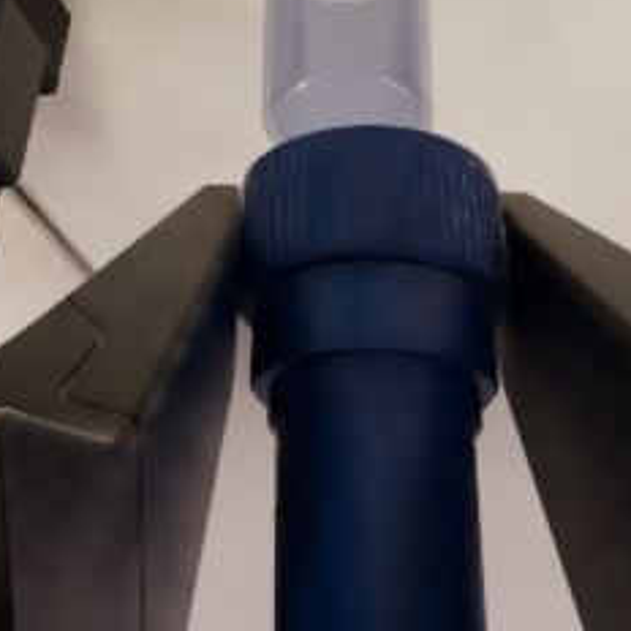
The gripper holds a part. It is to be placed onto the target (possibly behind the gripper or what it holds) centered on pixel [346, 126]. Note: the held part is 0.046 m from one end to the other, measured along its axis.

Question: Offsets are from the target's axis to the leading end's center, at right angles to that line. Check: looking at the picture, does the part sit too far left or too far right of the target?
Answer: Too far right

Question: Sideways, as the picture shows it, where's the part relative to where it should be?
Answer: Too far right

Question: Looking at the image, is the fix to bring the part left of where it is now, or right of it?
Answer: The fix is to bring it left.

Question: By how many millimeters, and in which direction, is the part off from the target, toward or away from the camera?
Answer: 2.4 mm toward the camera

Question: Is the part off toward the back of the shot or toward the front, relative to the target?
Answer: Toward the front
